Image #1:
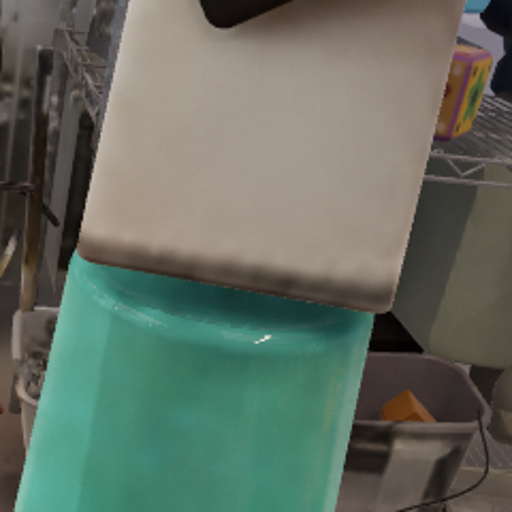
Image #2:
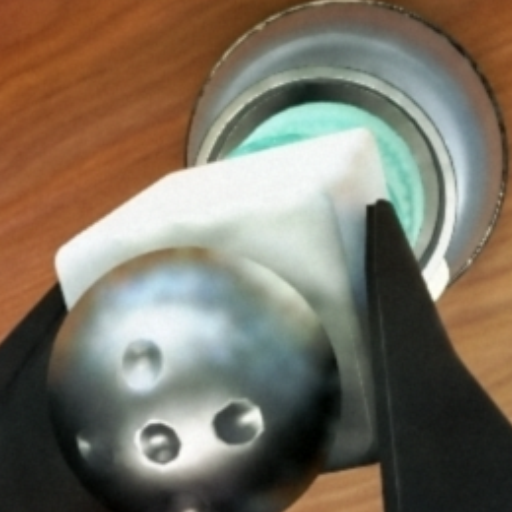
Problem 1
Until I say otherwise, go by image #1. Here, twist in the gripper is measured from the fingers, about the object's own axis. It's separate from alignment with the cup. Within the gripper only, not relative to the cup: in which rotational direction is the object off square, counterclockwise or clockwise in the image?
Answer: Counterclockwise
